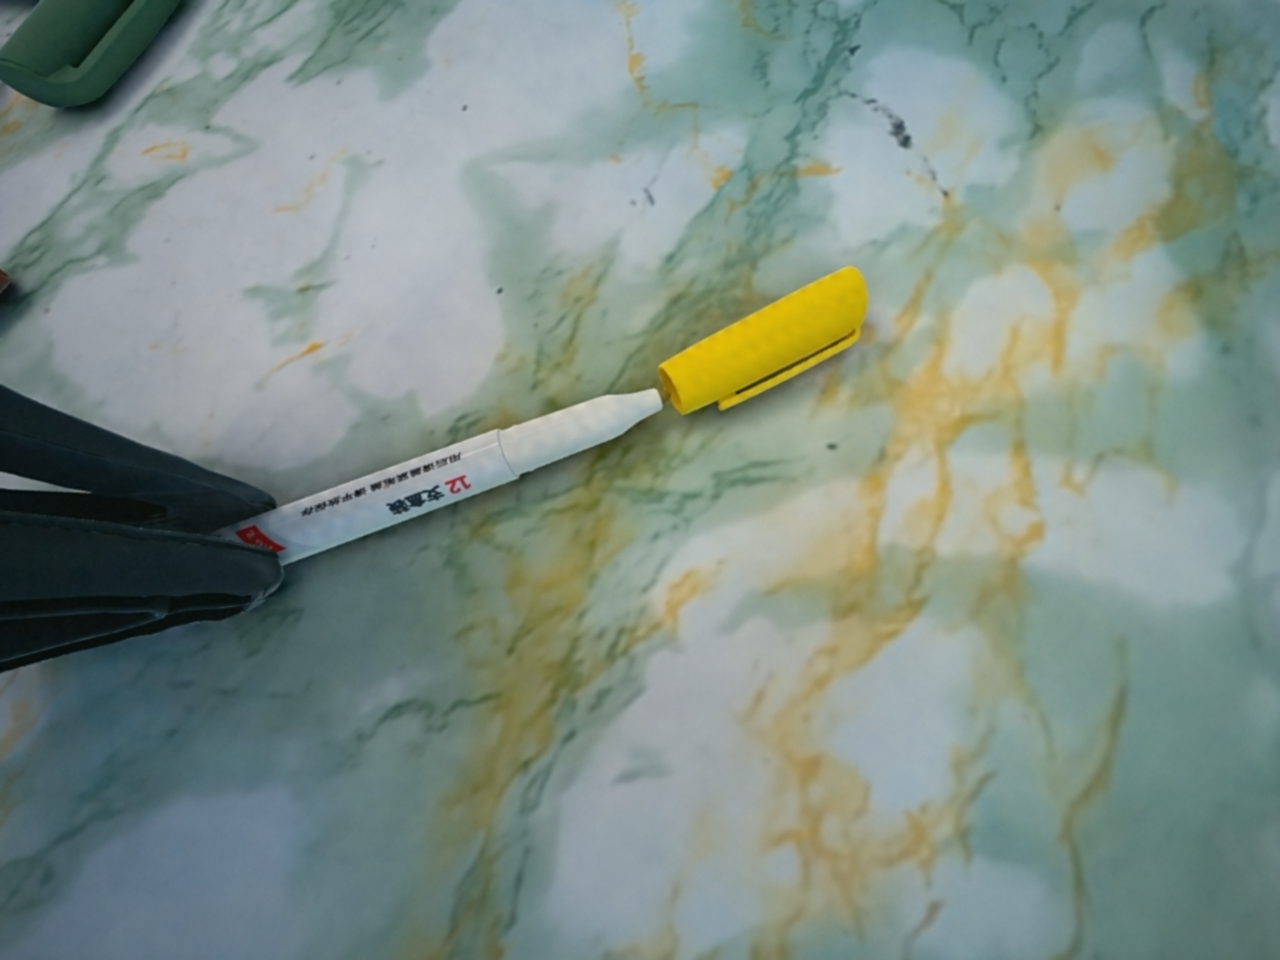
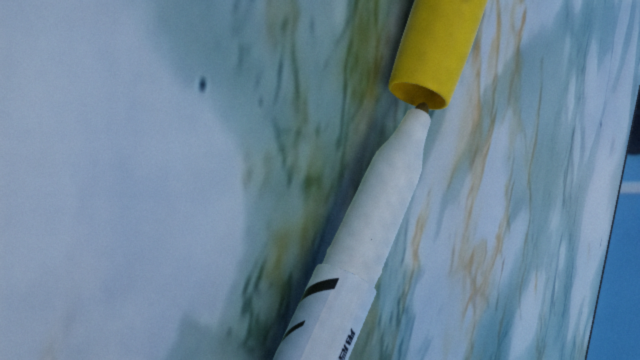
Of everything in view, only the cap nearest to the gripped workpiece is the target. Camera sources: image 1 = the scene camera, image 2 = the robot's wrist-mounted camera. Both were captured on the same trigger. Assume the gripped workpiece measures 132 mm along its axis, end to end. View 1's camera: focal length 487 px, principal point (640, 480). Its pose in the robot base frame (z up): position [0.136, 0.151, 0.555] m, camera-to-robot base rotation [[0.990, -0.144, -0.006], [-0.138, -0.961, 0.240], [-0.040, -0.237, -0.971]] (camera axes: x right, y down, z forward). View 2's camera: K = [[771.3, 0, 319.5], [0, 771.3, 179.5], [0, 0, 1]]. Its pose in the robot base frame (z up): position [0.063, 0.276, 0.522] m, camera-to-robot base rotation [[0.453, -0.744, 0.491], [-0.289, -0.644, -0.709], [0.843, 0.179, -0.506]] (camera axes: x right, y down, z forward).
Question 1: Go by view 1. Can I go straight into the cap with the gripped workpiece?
No. Swing the gripped workpiece's back end 7° toward the bottom of the picture and 4° to the near side, pivoting on its leading end. Move the gripped workpiece 1 mm to the far side. Then guide it straight in.
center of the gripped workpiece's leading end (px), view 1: (670, 394)
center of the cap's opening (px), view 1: (670, 390)
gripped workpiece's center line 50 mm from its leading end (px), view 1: (422, 484)
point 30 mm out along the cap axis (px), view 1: (531, 462)
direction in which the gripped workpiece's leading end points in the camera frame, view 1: [0.94, -0.34, 0.01]
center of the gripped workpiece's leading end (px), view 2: (425, 103)
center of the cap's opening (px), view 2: (417, 96)
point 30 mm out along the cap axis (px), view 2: (359, 265)
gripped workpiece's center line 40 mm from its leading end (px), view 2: (327, 322)
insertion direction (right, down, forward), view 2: [0.34, -0.92, 0.22]
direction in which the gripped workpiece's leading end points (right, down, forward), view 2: [0.41, -0.85, 0.32]
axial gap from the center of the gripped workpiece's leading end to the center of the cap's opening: 1 mm
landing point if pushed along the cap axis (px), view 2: (426, 99)
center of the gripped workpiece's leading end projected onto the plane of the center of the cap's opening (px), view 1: (673, 392)

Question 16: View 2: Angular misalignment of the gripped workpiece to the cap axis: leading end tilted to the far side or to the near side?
far side

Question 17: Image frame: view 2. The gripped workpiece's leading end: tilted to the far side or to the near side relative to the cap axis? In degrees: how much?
far side, 7°

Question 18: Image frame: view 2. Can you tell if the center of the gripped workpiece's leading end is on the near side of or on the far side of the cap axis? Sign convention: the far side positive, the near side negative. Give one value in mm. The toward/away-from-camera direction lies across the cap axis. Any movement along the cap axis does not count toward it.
0

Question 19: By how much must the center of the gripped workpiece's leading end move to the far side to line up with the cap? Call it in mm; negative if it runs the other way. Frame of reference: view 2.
0
